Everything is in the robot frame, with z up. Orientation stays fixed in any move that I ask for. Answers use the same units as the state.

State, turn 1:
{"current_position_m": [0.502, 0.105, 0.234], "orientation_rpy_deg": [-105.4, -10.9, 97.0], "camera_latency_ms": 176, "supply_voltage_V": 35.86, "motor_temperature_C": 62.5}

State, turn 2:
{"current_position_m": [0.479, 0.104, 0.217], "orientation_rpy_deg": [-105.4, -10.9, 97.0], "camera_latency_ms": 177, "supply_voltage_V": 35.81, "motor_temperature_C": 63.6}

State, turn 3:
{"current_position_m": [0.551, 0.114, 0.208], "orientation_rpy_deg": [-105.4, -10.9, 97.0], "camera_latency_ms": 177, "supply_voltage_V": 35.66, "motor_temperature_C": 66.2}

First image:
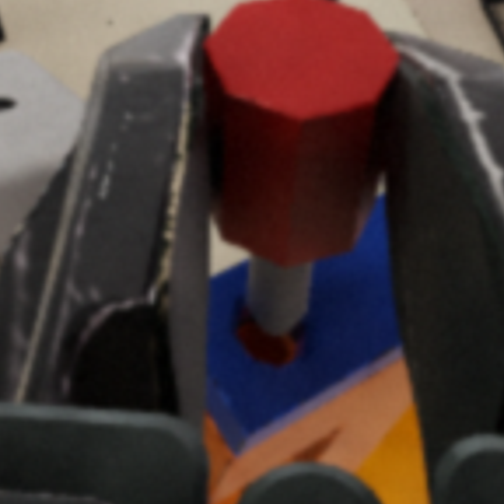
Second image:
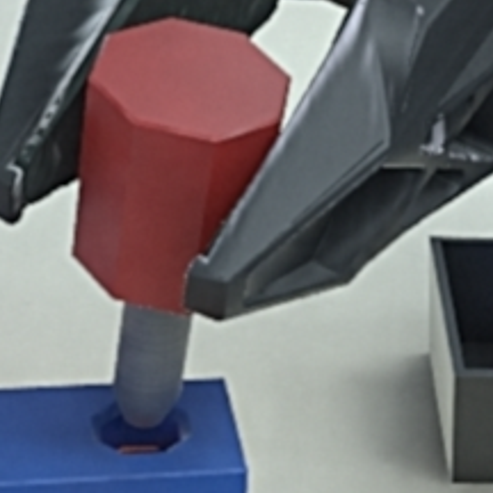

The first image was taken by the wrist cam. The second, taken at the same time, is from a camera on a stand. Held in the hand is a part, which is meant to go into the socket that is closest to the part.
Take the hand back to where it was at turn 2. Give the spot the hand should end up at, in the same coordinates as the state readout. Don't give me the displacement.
[0.479, 0.104, 0.217]

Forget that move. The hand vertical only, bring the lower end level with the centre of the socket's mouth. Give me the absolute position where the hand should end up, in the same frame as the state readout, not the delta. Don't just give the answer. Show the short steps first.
Now at [0.551, 0.114, 0.208]
Move by [0.000, 0.000, -0.001]
x: 0.551 + 0.000 = 0.551
y: 0.114 + 0.000 = 0.114
z: 0.208 - 0.001 = 0.207
Answer: [0.551, 0.114, 0.207]
